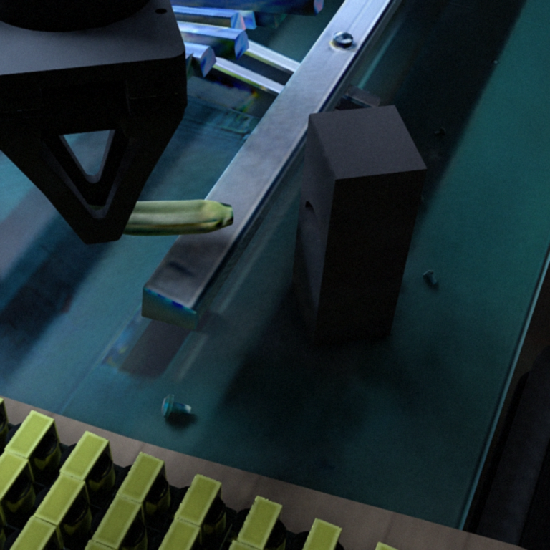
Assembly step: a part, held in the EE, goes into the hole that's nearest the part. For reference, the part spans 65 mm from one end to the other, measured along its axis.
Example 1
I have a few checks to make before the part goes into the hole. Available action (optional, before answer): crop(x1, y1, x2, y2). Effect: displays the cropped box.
crop(60, 20, 380, 340)
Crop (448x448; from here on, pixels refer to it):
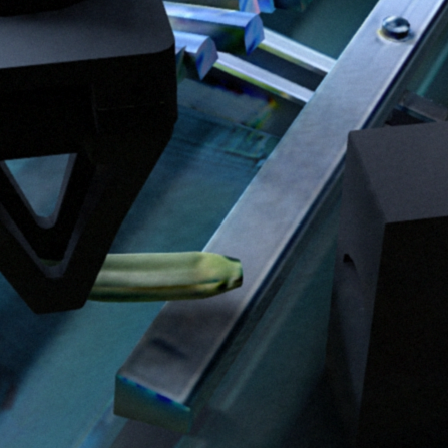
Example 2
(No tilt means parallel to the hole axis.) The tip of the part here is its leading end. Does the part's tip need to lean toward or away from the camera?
It needs to lean toward the camera.
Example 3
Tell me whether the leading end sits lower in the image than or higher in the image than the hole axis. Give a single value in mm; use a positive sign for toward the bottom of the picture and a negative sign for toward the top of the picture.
-6.4
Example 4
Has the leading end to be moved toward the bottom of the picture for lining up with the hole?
Yes
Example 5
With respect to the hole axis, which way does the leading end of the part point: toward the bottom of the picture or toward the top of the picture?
Down
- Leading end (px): (241, 269)
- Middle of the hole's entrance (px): (353, 277)
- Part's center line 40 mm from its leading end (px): (107, 275)
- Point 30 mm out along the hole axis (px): (257, 288)
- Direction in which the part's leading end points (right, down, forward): [0.97, -0.06, 0.24]
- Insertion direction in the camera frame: [0.97, -0.13, 0.20]
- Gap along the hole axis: 34.3 mm
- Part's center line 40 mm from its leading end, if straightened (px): (107, 285)
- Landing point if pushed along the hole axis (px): (351, 256)
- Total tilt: 5°
